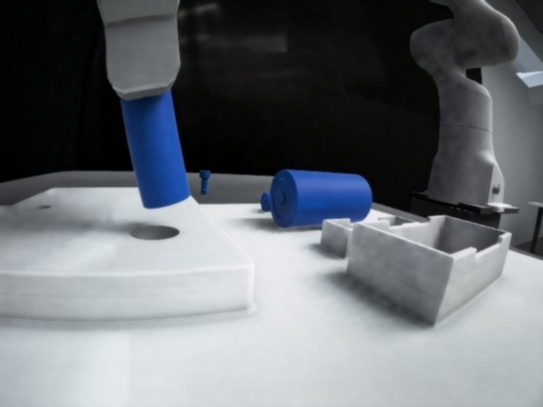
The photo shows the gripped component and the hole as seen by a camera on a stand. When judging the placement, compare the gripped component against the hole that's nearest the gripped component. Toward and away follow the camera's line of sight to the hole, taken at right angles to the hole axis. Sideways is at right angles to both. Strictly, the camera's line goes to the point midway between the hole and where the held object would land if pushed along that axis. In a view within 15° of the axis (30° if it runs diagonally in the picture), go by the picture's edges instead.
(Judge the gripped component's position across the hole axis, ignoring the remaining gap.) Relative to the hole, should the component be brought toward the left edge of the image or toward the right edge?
It should be brought toward the left edge.
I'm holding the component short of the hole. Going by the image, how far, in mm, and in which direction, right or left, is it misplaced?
4 mm, right
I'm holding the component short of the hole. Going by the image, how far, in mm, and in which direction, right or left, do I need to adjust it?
4 mm, left
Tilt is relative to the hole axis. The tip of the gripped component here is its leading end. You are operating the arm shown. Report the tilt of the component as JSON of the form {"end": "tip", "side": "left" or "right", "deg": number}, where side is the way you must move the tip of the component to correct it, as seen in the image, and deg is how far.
{"end": "tip", "side": "left", "deg": 15}
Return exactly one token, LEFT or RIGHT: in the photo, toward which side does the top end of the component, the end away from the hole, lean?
LEFT
